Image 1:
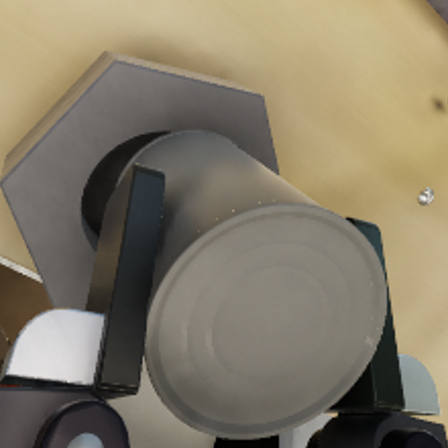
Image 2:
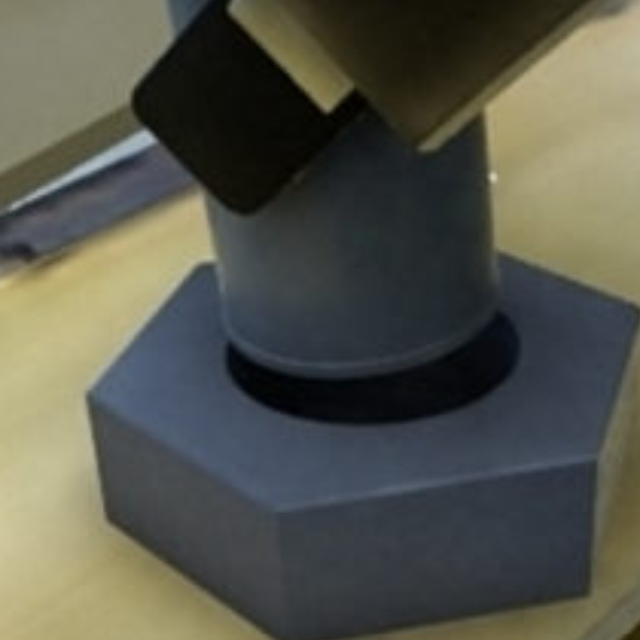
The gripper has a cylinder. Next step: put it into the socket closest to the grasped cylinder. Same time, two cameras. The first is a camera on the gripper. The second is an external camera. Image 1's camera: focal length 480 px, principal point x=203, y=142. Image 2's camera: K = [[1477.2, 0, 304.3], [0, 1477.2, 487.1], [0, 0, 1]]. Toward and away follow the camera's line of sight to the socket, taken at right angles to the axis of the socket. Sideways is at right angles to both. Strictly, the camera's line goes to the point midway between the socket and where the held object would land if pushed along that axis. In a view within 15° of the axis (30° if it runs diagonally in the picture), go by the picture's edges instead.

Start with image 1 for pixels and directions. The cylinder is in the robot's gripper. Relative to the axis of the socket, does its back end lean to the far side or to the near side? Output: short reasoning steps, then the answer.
If it were straight, the cylinder would be seen about 28° from end-on
It's seen about 23° from end-on
Its back end leans 28 - 23 = 5° to the near side, so its leading end points to the far side
=> Near side
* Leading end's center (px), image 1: x=188, y=203
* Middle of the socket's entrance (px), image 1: x=160, y=206
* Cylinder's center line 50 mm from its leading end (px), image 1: x=249, y=292
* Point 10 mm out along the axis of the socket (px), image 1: x=168, y=221
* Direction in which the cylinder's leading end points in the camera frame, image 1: [-0.25, -0.21, 0.94]
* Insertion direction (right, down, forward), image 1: [-0.29, -0.28, 0.91]
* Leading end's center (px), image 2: x=361, y=302
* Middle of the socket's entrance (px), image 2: x=371, y=346
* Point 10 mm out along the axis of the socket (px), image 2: x=369, y=287
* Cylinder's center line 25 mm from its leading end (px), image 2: x=342, y=152
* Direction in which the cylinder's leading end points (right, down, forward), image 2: [0.14, 0.79, 0.59]
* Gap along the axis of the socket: 3.6 mm
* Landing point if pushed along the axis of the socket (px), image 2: x=362, y=323
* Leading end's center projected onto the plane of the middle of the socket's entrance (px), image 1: x=185, y=198
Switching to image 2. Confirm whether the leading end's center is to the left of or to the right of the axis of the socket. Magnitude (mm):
Left, 1.2 mm
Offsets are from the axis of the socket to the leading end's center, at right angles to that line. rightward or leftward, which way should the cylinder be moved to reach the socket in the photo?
rightward
